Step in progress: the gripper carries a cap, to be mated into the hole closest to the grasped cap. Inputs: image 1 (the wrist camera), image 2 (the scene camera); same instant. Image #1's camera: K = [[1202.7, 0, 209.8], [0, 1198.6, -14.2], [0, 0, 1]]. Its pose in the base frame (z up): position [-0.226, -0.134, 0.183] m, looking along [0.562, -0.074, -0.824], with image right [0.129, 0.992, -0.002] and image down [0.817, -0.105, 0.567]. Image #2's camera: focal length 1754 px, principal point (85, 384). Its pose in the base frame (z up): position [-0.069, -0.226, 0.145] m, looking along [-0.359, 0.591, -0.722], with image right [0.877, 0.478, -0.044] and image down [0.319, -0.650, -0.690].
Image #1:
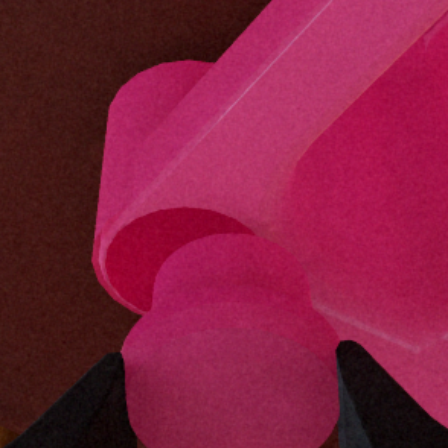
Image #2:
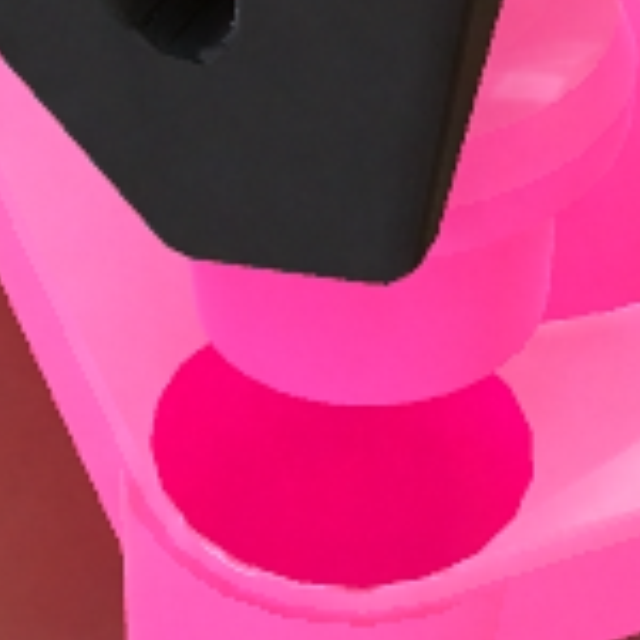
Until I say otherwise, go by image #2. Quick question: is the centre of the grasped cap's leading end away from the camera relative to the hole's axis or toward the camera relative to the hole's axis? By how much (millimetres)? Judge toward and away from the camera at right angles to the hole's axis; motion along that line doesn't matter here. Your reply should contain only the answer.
Away, 6.8 mm
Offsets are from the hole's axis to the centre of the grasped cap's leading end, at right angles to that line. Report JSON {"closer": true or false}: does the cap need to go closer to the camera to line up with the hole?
{"closer": true}
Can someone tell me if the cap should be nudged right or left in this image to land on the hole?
It should be nudged left.
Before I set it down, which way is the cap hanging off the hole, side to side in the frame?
Right
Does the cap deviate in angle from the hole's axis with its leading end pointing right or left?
Right
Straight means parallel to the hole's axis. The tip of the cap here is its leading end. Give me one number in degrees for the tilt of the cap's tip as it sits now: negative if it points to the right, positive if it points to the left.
-5°
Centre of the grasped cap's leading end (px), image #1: (231, 293)
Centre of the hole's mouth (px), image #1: (186, 265)
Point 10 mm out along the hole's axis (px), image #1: (185, 319)
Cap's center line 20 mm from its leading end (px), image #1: (233, 405)
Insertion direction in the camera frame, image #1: [0.00, -0.57, 0.82]
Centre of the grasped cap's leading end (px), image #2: (368, 283)
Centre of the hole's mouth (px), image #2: (340, 438)
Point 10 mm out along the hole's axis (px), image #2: (350, 325)
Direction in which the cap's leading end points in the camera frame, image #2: [0.12, 0.72, 0.68]
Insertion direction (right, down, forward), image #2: [0.04, 0.69, 0.72]
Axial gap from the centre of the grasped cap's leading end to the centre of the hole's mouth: 7.2 mm
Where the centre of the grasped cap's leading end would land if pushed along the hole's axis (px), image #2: (360, 363)
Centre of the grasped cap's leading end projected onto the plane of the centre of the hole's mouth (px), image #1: (231, 255)
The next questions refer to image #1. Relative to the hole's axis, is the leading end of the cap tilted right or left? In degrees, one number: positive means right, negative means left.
0
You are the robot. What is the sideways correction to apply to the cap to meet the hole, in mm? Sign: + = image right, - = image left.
-6.5 mm
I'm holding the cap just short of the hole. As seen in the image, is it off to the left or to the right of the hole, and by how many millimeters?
To the right, 6.5 mm
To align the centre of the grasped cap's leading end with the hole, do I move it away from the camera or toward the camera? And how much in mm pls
Away, 2.3 mm
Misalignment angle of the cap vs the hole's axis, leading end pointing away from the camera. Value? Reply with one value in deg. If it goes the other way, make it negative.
5
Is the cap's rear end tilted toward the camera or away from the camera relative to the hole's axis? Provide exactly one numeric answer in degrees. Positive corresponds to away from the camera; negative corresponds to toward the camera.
-5
